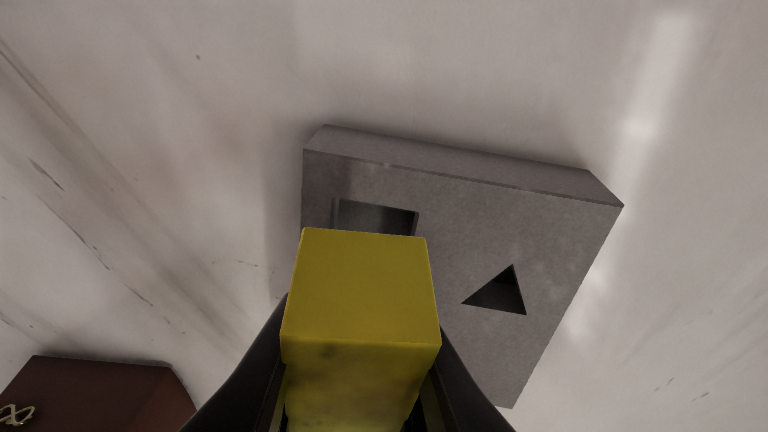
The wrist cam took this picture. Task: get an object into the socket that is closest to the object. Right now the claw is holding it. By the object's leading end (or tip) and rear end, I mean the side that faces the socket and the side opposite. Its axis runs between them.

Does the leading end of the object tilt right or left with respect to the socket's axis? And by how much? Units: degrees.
8° left

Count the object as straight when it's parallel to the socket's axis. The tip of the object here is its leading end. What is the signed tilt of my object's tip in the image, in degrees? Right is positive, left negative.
-8°

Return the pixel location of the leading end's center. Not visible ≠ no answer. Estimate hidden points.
[354, 303]

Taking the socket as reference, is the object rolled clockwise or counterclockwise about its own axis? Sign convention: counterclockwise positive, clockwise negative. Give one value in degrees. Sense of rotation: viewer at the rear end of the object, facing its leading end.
0

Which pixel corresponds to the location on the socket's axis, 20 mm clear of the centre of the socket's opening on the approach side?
[357, 308]

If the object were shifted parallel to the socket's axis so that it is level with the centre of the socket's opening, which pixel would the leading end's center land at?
[368, 242]

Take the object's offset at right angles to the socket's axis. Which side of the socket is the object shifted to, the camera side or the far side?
The camera side, 13 mm.

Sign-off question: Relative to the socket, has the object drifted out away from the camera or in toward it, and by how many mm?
In toward the camera, 13 mm

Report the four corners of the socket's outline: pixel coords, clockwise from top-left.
[331, 196], [419, 212], [392, 331], [321, 318]

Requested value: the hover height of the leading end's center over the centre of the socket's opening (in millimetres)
31

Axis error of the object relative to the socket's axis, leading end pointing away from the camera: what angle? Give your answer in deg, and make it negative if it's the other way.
-9

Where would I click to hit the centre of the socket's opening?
[365, 271]

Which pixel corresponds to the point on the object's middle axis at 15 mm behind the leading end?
[352, 351]

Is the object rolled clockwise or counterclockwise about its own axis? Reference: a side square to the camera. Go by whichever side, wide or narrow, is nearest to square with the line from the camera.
Clockwise

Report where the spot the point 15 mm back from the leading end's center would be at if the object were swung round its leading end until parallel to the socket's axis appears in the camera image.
[345, 344]

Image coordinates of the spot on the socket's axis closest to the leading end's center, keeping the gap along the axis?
[351, 334]
